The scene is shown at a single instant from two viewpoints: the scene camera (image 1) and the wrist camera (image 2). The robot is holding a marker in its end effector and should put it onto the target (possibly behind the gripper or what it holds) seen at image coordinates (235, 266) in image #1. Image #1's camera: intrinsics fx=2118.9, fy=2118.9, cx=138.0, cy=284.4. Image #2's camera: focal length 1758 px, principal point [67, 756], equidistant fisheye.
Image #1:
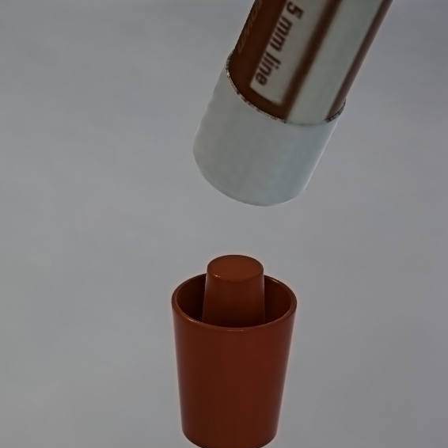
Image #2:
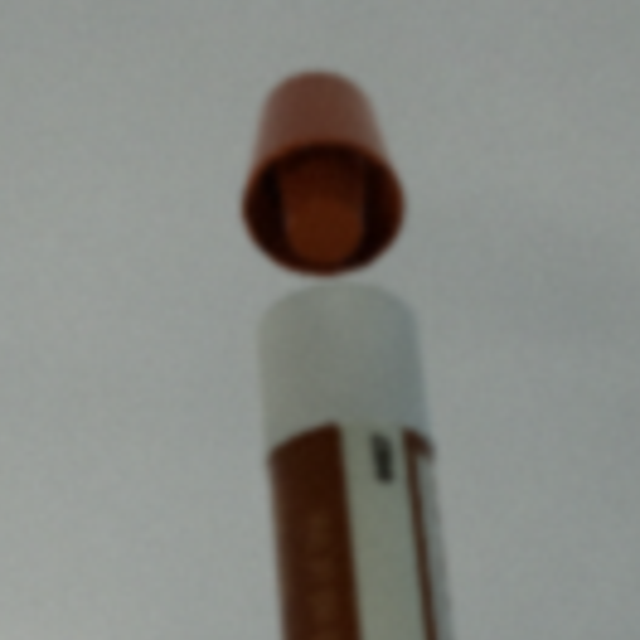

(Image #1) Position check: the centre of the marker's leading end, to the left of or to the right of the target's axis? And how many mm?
1.5 mm right
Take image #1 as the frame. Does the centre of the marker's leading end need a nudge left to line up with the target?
Yes
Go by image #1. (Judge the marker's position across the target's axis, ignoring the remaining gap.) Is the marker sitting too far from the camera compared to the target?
No
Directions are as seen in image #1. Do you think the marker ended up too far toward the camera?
Yes
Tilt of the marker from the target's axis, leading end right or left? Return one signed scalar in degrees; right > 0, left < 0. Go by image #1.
-17
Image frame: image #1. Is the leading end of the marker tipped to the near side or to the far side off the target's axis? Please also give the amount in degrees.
18 degrees to the far side
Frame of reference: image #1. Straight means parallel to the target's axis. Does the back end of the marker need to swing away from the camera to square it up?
Yes
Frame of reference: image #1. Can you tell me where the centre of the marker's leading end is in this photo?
[248, 165]
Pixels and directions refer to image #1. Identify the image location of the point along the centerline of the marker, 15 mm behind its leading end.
[282, 89]
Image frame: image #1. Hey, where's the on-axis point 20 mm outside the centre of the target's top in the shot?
[239, 143]
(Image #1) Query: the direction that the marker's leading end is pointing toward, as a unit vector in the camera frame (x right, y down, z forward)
[-0.28, 0.66, 0.70]
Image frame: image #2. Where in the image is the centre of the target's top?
[325, 233]
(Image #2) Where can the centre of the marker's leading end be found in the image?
[335, 326]
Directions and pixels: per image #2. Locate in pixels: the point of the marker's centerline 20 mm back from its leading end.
[353, 491]
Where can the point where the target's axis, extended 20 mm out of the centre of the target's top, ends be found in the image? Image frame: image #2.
[330, 328]
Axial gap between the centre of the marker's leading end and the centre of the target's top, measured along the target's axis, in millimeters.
17.1 mm
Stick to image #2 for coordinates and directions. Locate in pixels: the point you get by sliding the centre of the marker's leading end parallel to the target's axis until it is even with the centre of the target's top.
[330, 245]
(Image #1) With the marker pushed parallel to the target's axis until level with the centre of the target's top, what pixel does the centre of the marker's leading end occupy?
[245, 269]
